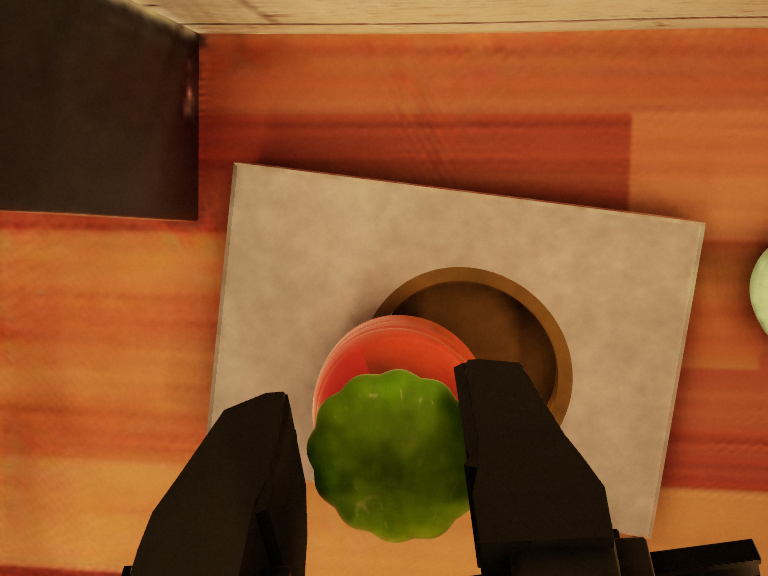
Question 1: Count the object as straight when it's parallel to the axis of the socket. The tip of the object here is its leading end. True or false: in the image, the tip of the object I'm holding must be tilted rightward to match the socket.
True
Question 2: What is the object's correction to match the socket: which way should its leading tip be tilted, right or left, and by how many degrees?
Right, 5 degrees
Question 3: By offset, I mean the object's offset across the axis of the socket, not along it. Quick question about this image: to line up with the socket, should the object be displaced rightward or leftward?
It should be displaced rightward.
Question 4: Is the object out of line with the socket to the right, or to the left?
left
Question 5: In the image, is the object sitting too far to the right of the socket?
No
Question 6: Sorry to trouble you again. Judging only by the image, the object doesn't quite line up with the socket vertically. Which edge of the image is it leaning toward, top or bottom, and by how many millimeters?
Bottom, 4.1 mm
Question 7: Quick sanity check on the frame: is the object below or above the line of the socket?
Below
